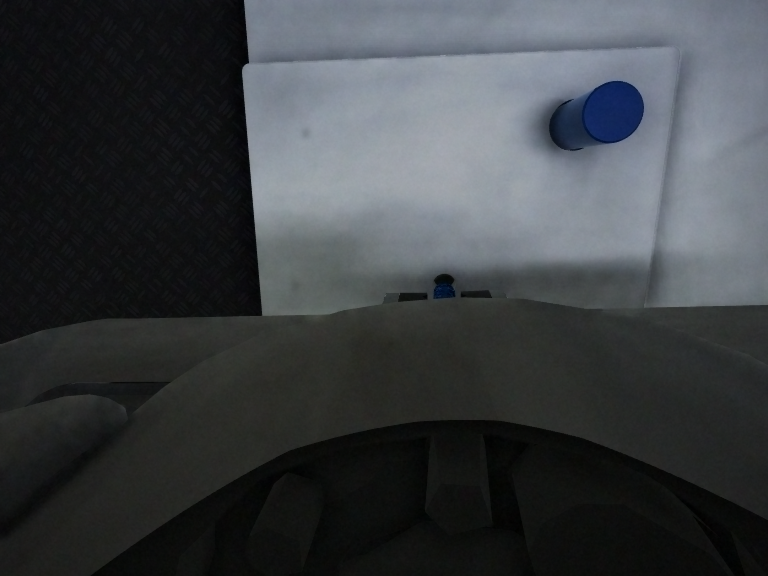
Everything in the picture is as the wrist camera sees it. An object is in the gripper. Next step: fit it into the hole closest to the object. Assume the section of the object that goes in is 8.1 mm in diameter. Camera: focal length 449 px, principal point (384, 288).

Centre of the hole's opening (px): (444, 285)
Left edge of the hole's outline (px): (432, 284)
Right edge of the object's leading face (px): (455, 292)
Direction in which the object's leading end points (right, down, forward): [0.11, -0.43, 0.90]
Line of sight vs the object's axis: 26°
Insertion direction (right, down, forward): [0.12, -0.25, 0.96]
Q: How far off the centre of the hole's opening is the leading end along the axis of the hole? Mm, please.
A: Unclear when looking along the axis: about 0 to 14 mm. A side view would settle it.
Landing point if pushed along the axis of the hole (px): (444, 289)
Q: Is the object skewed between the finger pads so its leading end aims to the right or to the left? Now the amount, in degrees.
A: Right, 1°
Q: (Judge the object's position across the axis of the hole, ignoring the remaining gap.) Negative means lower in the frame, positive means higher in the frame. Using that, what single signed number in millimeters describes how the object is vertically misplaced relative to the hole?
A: -1.9 mm
